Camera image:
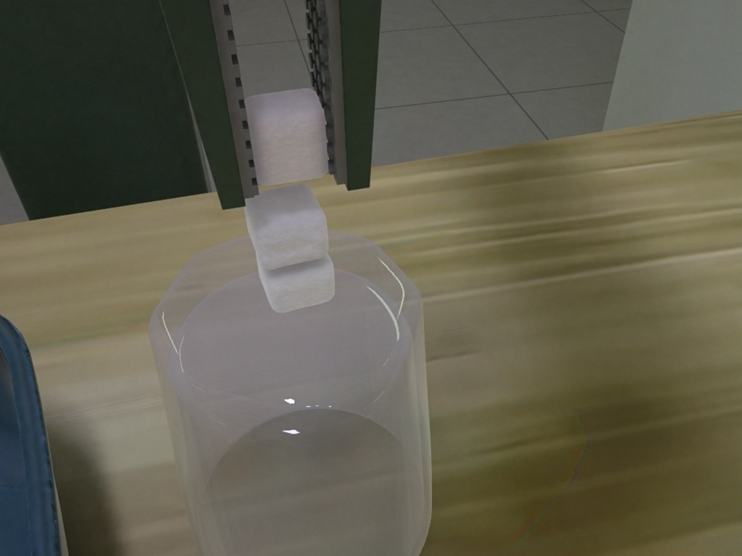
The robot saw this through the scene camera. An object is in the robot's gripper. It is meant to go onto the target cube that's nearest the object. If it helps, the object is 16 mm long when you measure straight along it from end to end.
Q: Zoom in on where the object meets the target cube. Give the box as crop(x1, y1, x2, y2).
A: crop(160, 60, 380, 280)
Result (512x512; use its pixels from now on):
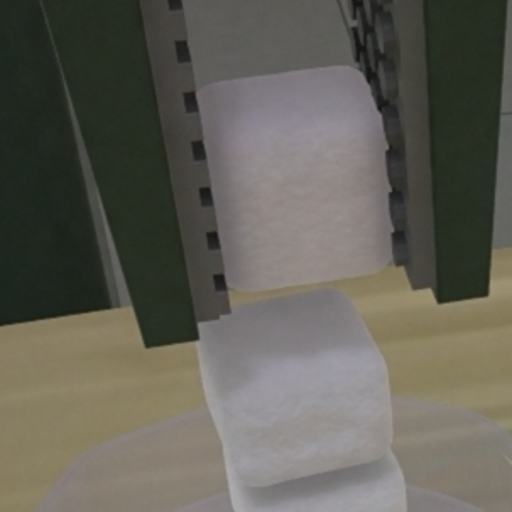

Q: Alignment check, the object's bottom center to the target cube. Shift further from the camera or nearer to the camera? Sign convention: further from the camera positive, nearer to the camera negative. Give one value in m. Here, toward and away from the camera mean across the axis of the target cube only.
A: -0.0008

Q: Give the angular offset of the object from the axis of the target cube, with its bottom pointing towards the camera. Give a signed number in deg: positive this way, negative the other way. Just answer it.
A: -1

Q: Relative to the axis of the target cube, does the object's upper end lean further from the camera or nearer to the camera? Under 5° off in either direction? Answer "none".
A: none

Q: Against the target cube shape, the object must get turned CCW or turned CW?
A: CCW

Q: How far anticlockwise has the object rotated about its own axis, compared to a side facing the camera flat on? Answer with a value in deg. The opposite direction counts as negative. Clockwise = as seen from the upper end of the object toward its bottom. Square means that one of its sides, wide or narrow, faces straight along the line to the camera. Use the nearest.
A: +6

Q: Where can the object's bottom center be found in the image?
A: (302, 257)

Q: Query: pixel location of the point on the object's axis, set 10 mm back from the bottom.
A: (291, 161)

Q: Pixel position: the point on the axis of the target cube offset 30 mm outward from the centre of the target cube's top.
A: (250, 32)

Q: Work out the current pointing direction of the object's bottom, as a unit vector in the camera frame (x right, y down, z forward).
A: [0.01, 0.74, 0.67]

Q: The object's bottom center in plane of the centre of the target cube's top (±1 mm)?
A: No

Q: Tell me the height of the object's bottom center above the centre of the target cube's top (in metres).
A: 0.0075

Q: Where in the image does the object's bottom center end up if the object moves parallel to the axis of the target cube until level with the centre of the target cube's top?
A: (310, 324)

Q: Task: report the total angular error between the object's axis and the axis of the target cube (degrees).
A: 1
